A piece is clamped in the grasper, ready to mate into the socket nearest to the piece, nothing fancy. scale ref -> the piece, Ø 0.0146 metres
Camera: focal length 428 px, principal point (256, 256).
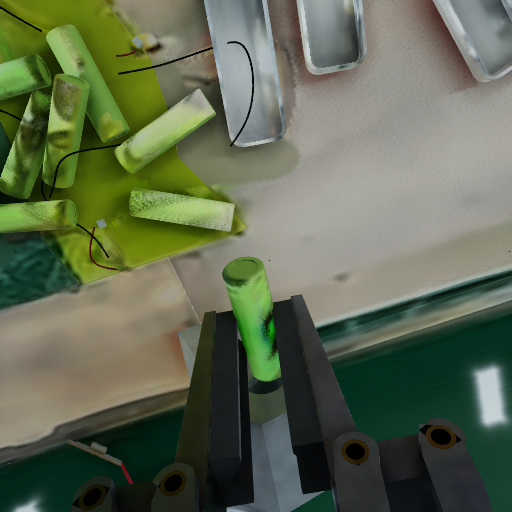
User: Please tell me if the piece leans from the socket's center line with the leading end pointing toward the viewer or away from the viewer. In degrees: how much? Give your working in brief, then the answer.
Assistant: If it were straight, the piece would be seen about 61° from end-on
It's seen about 40° from end-on
Its tail end leans 61 - 40 = 21° toward the viewer, so its leading end points away from the viewer
Answer: away, 21°

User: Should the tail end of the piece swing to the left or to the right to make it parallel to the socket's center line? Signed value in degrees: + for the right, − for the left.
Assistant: 2

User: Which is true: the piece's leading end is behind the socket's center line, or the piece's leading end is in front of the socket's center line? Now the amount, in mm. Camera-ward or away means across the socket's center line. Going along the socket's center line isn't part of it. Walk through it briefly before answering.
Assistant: Leading end at (268, 367), socket at (265, 383)
Gap along the axis ≈ 4.0 mm
Pushed straight in, it lands at (270, 376)
Its miss has a component of 5.6 px away from the viewer
Scale that way ≈ 1.31 px/mm
Offset = 5.6 / 1.31 = 4.3 mm
Answer: behind, 4.3 mm
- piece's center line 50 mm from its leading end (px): (244, 273)
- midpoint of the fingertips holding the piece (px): (258, 329)
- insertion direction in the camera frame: [0.19, 0.95, 0.25]
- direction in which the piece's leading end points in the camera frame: [0.19, 0.79, 0.58]
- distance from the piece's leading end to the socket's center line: 5.1 mm
